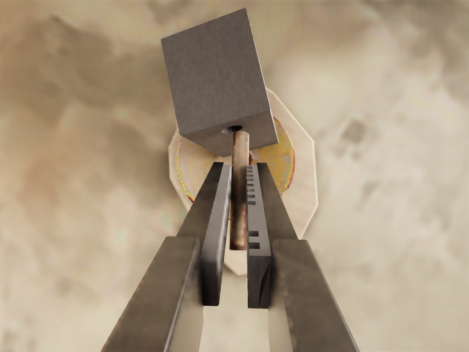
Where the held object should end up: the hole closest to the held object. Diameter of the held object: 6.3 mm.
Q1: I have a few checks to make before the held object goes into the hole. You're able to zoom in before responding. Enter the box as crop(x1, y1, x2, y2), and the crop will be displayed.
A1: crop(160, 80, 300, 220)
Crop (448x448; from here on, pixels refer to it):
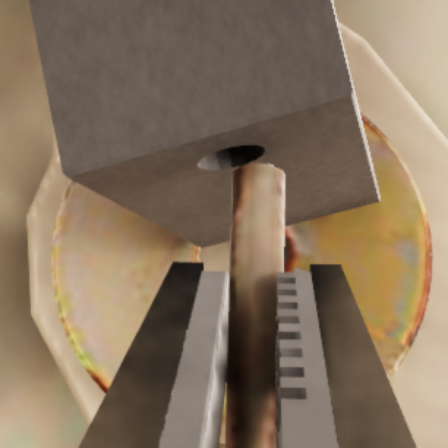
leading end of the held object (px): (258, 172)
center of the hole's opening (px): (231, 157)
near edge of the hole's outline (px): (228, 147)
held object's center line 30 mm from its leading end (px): (254, 421)
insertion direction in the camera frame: [-0.21, -0.97, 0.12]
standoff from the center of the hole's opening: 3.4 mm
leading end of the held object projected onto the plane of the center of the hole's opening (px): (252, 146)

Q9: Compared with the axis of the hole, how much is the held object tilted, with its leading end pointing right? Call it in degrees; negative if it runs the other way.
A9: 13

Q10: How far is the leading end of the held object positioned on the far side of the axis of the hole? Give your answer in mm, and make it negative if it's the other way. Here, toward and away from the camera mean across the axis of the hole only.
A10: -2.8

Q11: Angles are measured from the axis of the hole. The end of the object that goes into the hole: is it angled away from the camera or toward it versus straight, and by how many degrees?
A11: Away from the camera, 9°

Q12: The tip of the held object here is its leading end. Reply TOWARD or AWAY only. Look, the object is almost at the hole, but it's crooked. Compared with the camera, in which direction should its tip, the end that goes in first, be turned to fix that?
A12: TOWARD
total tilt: 16°
